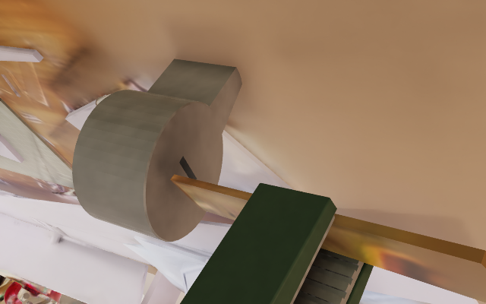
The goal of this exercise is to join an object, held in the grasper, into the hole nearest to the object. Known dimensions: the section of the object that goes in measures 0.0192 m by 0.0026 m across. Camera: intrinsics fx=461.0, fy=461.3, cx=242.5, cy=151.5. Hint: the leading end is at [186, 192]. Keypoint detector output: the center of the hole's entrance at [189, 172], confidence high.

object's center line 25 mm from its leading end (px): [235, 205]
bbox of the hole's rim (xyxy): [179, 155, 198, 187]
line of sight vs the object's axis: 41°
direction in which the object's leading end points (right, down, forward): [-0.72, -0.12, 0.69]
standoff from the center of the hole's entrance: 0.0127 m
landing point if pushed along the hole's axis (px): [158, 184]
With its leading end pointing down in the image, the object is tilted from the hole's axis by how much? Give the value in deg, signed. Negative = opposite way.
0
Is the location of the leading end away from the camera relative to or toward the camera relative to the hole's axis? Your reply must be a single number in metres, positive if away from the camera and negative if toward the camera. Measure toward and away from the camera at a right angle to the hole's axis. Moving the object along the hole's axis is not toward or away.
-0.0199
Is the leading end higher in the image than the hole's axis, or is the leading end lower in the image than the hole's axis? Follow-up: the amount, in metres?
0.0076 m lower
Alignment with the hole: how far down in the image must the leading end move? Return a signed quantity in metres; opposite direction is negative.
-0.0076
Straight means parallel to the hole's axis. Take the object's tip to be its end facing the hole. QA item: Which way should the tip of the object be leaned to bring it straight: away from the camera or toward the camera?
The tip should be leaned 19° toward the camera.
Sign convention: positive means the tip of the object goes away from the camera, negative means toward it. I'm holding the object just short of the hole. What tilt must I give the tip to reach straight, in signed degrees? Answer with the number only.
-19
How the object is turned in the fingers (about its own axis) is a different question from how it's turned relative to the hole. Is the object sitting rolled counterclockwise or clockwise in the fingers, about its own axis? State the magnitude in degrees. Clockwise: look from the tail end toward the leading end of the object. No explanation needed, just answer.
0°
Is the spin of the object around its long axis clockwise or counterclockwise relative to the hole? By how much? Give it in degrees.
1° clockwise
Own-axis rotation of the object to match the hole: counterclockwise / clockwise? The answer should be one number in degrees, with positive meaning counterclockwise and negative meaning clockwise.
1
